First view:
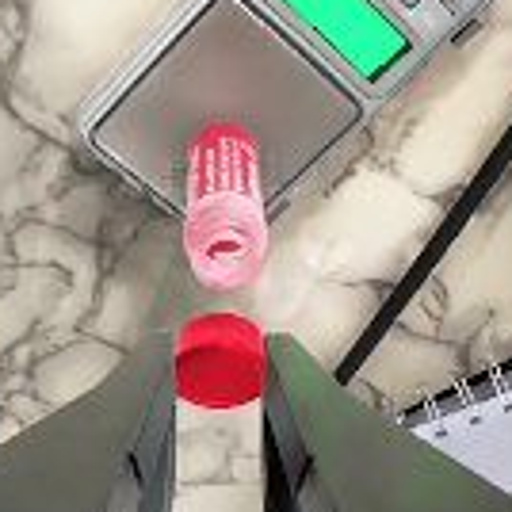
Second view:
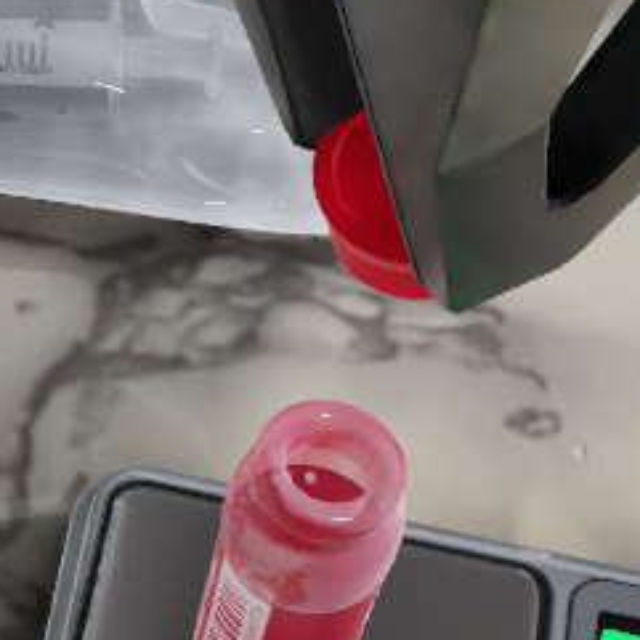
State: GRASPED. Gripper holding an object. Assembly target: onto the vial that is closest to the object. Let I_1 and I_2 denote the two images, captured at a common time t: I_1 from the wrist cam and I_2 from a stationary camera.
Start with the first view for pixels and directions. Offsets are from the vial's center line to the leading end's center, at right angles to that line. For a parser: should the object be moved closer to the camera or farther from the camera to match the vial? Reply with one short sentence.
It should be moved farther from the camera.

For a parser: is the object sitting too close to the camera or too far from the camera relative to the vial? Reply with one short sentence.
It is too close to the camera.

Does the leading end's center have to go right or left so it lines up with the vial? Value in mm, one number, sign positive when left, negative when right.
-1.6

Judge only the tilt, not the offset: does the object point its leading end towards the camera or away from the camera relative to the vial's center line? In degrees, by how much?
13.7° towards

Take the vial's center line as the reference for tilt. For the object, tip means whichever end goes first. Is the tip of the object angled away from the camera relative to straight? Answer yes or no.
no
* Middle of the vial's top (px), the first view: [225, 260]
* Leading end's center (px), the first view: [219, 340]
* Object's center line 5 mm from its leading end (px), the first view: [219, 362]
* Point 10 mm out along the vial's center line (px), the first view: [226, 284]
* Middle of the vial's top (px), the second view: [331, 460]
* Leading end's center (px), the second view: [420, 221]
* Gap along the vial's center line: 35.3 mm
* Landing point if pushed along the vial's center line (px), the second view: [349, 435]
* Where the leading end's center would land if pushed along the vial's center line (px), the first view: [218, 246]

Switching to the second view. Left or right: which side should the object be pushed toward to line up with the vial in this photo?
left

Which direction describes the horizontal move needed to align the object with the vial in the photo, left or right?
Left

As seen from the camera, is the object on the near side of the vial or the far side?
far

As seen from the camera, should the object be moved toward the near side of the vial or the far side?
near

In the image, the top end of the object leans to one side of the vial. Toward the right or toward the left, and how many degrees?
Toward the left, 9.1°

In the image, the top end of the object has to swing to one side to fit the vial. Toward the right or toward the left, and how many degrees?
Toward the right, 9.1°
